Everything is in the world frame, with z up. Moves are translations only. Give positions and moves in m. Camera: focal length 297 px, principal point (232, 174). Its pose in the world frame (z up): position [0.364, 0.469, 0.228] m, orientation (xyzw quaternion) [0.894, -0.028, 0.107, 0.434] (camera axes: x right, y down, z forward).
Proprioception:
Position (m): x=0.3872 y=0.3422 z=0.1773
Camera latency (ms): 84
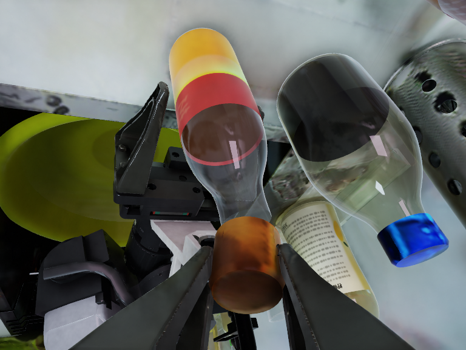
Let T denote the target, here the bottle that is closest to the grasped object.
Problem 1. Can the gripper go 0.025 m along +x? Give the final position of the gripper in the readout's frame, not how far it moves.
x=0.4122 y=0.3422 z=0.1773
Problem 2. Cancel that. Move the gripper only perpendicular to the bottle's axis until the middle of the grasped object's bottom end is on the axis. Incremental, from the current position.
x=0.0022 y=0.0004 z=0.0000
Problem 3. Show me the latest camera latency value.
84 ms
